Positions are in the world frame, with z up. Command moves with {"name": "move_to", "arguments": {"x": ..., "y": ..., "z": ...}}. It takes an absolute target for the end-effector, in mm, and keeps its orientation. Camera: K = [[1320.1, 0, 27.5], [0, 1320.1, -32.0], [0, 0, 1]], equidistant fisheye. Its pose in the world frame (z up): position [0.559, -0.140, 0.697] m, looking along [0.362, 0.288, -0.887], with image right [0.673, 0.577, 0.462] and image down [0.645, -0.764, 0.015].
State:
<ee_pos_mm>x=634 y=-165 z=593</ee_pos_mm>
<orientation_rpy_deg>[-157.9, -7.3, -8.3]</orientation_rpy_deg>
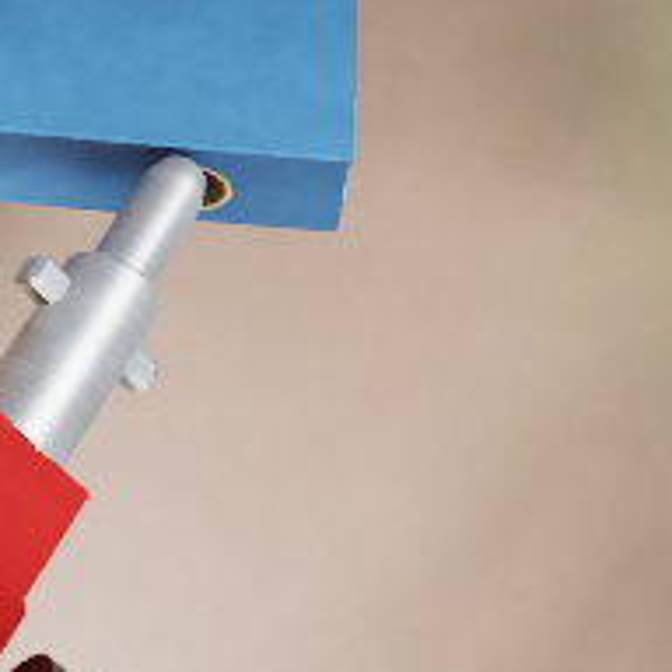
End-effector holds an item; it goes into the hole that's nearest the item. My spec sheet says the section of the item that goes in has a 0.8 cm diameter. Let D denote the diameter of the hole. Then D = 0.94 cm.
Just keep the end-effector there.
{"name": "move_to", "arguments": {"x": 634, "y": -165, "z": 593}}

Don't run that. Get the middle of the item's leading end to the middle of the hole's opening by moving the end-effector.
{"name": "move_to", "arguments": {"x": 639, "y": -165, "z": 589}}
